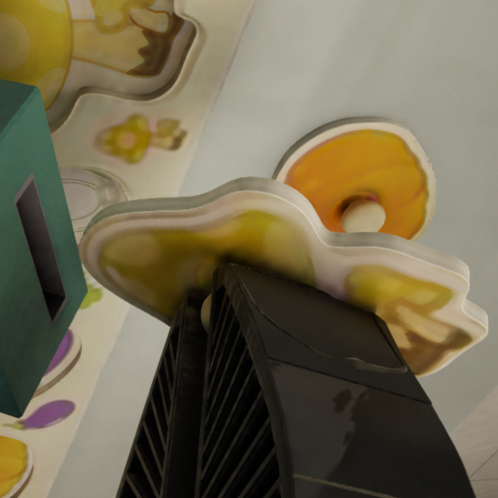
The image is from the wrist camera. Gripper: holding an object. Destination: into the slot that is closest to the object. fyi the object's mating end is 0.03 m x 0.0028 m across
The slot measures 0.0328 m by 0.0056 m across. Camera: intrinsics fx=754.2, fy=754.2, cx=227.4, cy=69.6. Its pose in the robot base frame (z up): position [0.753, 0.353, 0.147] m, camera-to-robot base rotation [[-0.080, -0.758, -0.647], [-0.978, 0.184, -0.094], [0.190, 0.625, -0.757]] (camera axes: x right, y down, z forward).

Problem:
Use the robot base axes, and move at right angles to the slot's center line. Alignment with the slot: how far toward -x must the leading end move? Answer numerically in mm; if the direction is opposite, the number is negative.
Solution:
-1
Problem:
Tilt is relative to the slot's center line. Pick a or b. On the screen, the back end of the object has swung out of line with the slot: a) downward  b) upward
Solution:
b
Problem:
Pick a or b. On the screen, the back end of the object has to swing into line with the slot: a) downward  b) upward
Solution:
a
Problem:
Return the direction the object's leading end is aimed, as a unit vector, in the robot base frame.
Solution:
[0.04, 0.91, -0.41]
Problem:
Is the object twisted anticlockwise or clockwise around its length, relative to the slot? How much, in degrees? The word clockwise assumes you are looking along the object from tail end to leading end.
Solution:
2.0° anticlockwise
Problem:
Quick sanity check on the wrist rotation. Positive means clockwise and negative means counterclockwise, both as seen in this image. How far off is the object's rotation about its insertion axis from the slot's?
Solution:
-2.0°
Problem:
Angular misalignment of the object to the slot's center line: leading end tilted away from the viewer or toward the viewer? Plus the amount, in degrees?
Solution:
1.9° toward
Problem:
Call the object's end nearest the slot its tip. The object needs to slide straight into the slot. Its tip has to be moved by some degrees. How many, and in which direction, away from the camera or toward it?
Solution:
1.9 degrees, away from the camera.
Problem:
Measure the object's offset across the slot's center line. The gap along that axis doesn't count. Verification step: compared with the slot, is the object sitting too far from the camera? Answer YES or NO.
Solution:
YES
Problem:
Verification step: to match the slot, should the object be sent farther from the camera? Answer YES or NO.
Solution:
NO
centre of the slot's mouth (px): (43, 254)
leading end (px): (81, 250)
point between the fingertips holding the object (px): (268, 304)
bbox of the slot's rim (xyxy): [15, 177, 66, 322]
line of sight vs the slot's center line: 65.8°
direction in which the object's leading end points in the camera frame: [-0.97, -0.12, 0.19]
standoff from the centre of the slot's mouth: 6 mm
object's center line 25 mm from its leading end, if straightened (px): (219, 285)
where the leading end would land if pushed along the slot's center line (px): (53, 242)
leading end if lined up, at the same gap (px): (72, 262)
